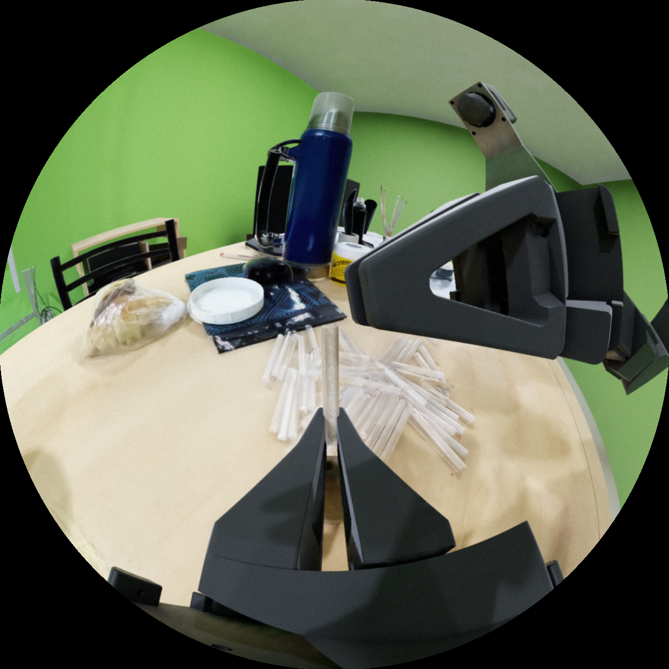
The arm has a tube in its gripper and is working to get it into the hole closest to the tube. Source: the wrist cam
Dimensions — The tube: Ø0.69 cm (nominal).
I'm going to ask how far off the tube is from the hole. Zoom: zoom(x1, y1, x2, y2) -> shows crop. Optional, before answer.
zoom(270, 370, 390, 490)
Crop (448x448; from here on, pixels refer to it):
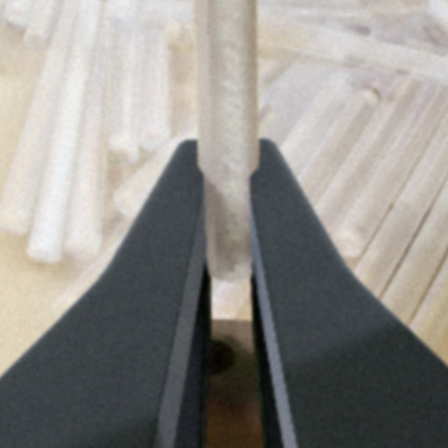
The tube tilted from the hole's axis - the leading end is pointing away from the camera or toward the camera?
Away
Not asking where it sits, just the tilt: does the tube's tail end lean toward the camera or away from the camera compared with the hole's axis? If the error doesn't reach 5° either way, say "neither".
neither
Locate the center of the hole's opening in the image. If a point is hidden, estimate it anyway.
(206, 357)
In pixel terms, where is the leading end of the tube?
(231, 266)
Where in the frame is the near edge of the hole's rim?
(206, 376)
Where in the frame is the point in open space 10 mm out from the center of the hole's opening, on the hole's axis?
(205, 300)
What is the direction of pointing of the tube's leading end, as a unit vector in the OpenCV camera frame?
[0.02, 0.97, 0.23]
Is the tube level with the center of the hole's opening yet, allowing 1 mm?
No
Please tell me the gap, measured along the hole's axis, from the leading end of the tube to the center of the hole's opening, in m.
0.015 m
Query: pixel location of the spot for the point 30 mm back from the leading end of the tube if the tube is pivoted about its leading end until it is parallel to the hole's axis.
(232, 44)
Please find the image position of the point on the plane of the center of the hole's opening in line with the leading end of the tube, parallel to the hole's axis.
(231, 355)
